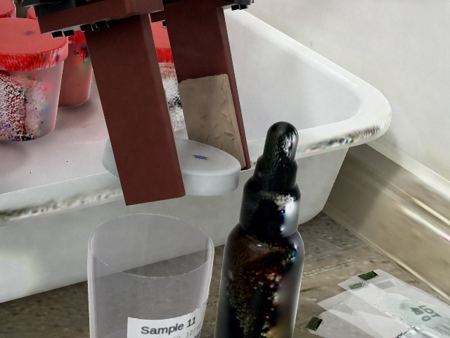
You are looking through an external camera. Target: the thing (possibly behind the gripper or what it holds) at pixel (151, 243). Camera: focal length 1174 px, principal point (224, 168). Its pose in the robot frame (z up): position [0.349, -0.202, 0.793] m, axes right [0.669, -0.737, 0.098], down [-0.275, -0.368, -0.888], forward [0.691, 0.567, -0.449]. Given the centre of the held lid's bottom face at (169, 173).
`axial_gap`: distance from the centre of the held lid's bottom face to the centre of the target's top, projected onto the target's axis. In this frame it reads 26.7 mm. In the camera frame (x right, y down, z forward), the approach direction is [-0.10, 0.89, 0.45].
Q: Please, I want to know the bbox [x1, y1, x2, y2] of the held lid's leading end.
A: [101, 152, 237, 196]
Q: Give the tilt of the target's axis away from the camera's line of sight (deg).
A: 59°
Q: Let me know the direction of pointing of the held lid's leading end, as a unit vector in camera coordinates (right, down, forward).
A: [-0.19, 0.95, 0.25]
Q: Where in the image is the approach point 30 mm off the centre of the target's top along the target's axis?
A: (157, 176)
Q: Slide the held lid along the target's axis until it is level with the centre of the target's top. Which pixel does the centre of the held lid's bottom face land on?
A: (164, 232)
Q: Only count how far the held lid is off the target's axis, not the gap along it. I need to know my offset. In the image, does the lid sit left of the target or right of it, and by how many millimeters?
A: Right of it, 4.8 mm
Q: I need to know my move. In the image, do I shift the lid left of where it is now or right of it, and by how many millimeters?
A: Left of it, 4.8 mm
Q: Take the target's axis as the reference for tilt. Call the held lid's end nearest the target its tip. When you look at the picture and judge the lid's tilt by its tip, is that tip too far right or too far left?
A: The tip is too far left.
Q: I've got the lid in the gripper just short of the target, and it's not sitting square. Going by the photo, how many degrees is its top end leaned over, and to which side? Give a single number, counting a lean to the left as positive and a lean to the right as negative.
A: -6°
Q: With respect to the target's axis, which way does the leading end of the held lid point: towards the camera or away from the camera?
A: Towards
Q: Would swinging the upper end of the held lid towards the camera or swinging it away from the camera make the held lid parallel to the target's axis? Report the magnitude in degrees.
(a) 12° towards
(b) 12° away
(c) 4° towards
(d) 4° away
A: a
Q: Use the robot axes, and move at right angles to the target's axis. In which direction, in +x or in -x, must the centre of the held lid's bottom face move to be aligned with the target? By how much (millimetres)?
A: -x, 10.5 mm
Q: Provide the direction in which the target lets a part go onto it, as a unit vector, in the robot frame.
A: [0.00, 0.00, -1.00]
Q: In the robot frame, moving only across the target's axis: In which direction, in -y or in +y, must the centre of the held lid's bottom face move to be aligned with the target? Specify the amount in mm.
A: -y, 3.2 mm
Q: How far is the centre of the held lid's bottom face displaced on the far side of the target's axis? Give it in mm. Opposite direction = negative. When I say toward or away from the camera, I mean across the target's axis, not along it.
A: 9.9
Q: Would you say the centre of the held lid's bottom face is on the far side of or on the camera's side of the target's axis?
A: Far side
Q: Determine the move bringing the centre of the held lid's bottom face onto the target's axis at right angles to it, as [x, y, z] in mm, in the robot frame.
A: [-10.5, -3.2, 0.0]
